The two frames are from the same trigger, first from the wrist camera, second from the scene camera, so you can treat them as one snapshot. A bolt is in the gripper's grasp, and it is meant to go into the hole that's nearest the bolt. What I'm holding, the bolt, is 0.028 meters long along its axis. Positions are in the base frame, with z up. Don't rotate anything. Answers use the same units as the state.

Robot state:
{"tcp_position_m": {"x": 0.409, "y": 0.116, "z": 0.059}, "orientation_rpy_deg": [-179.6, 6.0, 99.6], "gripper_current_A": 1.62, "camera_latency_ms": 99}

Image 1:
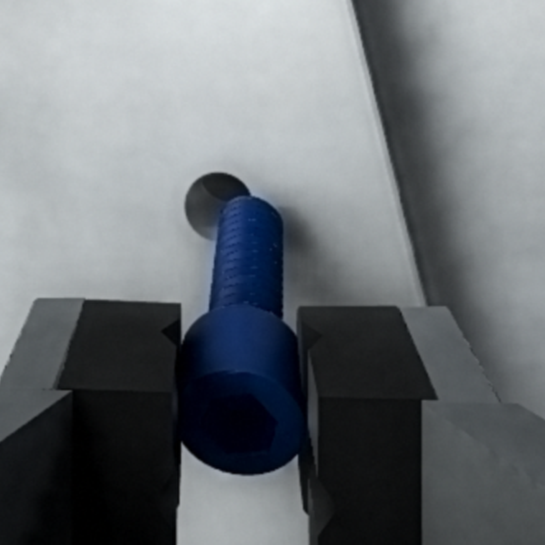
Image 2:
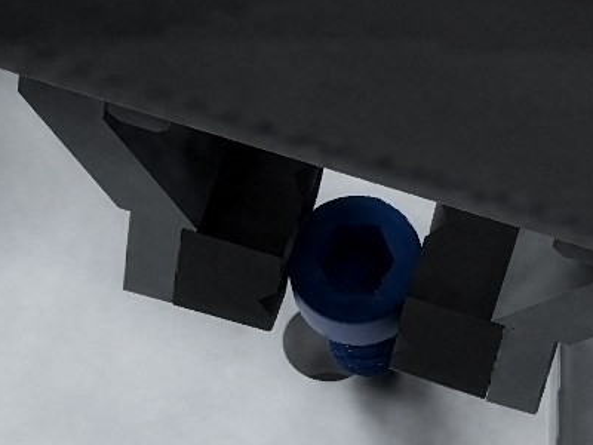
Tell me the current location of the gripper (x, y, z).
{"x": 0.409, "y": 0.116, "z": 0.059}
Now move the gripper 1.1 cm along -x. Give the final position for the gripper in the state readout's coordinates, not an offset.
{"x": 0.398, "y": 0.116, "z": 0.059}
